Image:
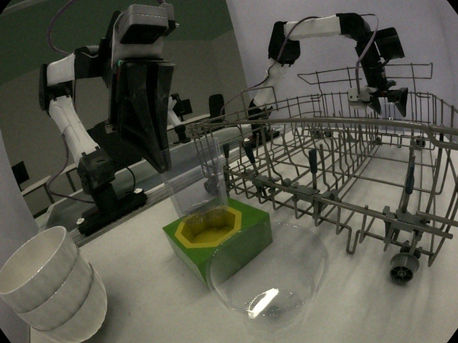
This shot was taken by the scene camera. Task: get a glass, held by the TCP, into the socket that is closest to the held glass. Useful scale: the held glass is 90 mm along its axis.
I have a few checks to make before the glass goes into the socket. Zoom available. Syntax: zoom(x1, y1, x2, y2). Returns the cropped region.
zoom(140, 130, 280, 270)
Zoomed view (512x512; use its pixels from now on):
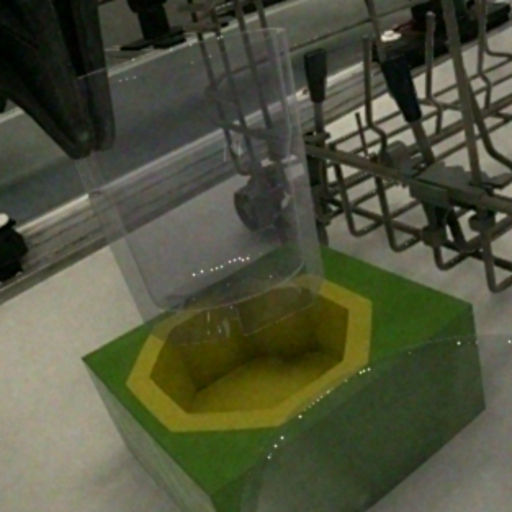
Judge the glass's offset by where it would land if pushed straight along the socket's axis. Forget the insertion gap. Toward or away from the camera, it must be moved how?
Toward the camera
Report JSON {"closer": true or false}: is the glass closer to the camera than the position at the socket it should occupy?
{"closer": false}
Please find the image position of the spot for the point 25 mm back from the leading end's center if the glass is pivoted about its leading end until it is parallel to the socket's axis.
[217, 247]
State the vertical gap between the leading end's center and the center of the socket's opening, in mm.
9.1
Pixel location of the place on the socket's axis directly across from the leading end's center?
[242, 323]
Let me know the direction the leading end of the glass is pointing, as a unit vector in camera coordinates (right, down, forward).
[0.25, 0.96, 0.11]
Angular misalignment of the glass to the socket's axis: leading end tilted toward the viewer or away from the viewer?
toward
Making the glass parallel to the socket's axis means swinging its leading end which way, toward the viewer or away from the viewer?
away
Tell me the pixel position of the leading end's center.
[237, 307]
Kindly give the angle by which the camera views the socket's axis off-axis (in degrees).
56
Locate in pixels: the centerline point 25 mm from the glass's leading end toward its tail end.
[217, 241]
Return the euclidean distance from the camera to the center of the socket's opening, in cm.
24.6 cm
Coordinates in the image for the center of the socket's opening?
[249, 344]
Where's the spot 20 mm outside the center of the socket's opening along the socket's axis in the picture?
[233, 297]
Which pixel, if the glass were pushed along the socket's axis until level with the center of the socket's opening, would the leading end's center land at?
[244, 327]
